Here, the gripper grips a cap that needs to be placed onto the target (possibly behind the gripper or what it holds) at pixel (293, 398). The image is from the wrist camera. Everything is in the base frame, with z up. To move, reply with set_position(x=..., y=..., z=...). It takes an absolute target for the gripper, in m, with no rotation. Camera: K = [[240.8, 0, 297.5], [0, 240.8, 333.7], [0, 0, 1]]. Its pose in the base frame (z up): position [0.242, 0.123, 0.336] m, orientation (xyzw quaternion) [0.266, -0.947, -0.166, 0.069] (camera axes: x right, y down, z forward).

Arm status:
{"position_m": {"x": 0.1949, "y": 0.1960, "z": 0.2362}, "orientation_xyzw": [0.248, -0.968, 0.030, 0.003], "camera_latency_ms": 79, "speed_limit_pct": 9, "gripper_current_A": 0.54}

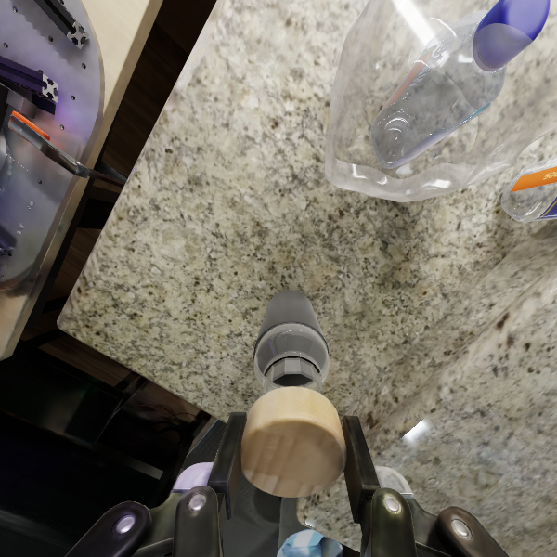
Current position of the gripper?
{"x": 0.1949, "y": 0.1960, "z": 0.2362}
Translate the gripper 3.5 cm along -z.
set_position(x=0.1949, y=0.1960, z=0.2012)
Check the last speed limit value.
9%
